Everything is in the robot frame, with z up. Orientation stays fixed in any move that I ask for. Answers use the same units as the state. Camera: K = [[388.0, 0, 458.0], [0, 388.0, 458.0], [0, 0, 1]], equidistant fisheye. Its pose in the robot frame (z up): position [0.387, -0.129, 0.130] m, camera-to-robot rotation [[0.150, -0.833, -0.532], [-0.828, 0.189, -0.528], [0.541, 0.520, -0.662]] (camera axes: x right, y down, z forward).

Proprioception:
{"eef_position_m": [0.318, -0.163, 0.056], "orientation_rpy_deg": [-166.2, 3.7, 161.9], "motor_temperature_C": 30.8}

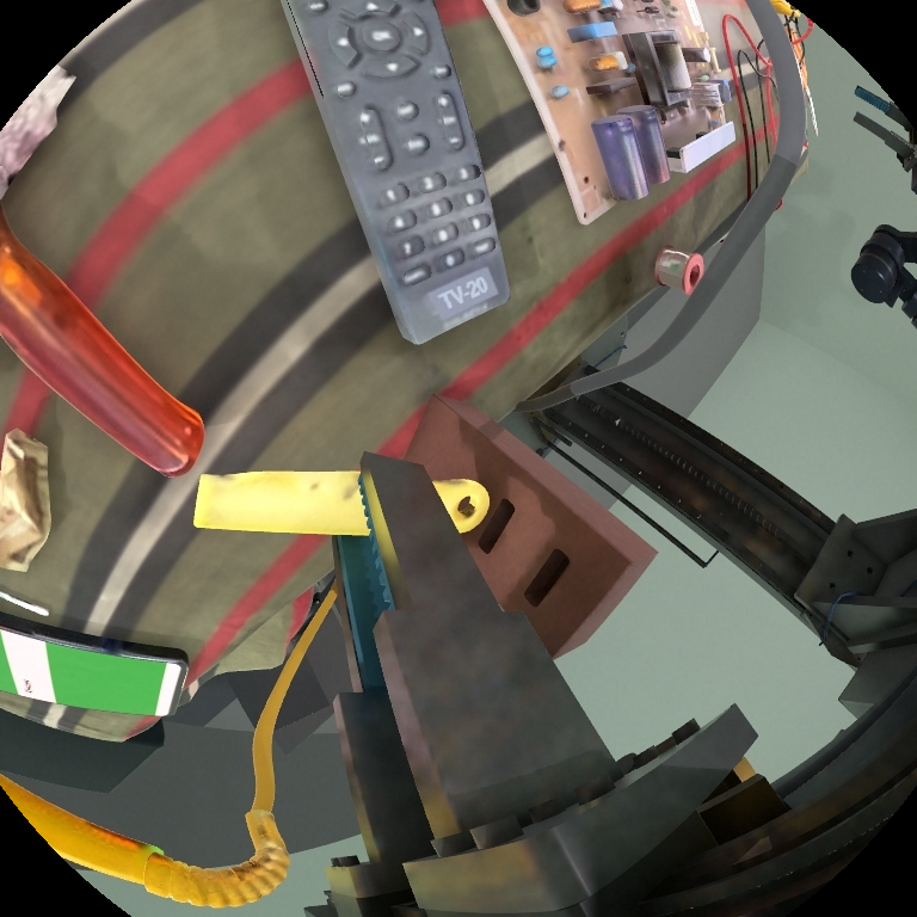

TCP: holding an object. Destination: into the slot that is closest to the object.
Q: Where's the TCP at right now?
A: [0.318, -0.163, 0.056]

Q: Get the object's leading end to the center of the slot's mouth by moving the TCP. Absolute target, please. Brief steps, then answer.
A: Now at [0.318, -0.163, 0.056]
Move by [-0.006, -0.003, 0.004]
x: 0.318 - 0.006 = 0.312
y: -0.163 - 0.003 = -0.166
z: 0.056 + 0.004 = 0.060
So: [0.312, -0.166, 0.060]

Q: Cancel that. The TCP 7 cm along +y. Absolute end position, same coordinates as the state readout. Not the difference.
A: [0.318, -0.093, 0.056]
